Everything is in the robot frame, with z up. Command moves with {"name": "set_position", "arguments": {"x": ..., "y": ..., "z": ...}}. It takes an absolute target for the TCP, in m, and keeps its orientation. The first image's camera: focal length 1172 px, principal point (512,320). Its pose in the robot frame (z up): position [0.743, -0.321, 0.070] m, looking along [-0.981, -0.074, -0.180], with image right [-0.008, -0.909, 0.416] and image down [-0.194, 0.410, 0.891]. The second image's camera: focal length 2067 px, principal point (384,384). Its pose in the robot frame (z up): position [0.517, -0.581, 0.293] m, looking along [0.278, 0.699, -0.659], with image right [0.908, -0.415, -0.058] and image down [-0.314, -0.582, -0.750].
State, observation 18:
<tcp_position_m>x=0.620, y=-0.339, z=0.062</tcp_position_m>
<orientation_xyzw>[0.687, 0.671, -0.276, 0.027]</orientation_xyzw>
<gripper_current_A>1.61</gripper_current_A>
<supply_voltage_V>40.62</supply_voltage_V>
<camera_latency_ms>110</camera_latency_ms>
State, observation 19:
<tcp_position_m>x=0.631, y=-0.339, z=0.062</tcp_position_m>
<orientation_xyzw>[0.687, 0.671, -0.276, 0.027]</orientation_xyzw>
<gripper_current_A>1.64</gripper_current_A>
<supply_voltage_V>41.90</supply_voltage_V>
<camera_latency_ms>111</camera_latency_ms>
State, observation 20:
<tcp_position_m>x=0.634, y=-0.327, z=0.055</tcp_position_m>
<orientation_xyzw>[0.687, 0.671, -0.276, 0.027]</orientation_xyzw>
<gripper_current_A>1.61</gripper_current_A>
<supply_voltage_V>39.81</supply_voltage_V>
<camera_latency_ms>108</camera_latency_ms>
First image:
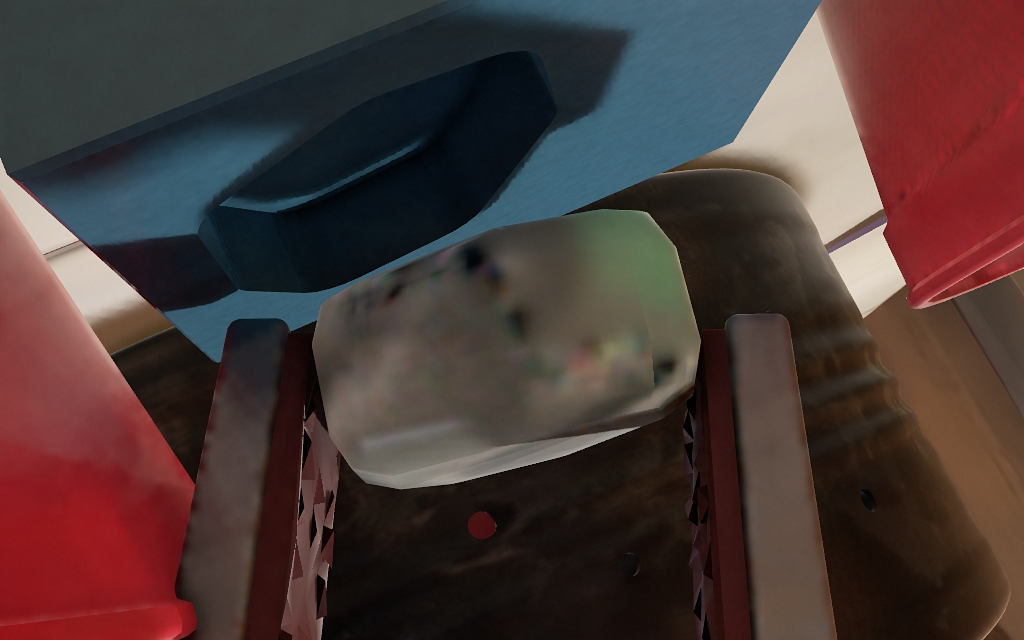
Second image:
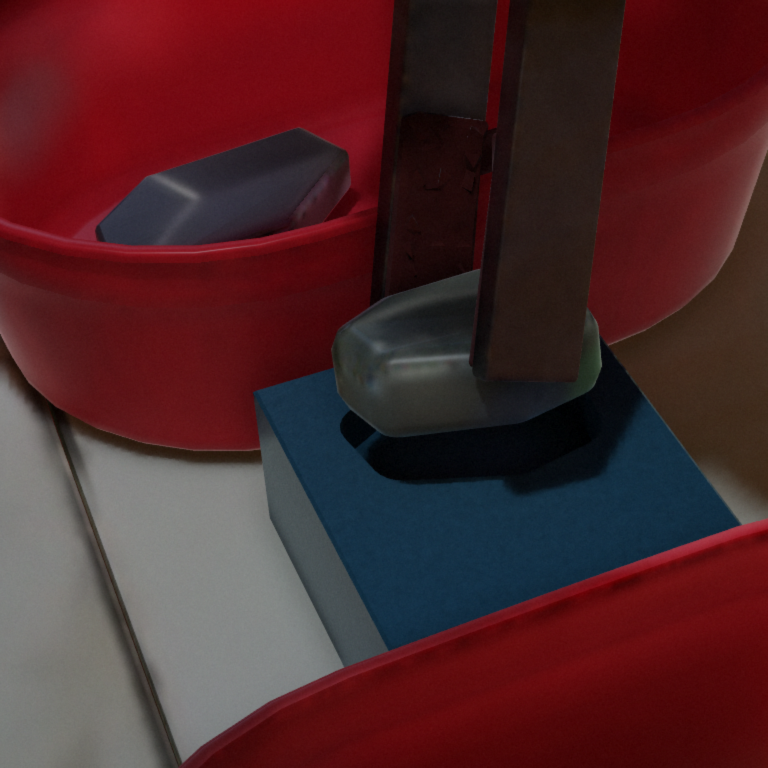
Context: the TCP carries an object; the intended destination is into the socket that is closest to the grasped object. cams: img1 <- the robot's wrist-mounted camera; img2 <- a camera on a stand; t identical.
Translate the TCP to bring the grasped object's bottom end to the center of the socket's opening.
{"name": "set_position", "arguments": {"x": 0.636, "y": -0.322, "z": 0.044}}
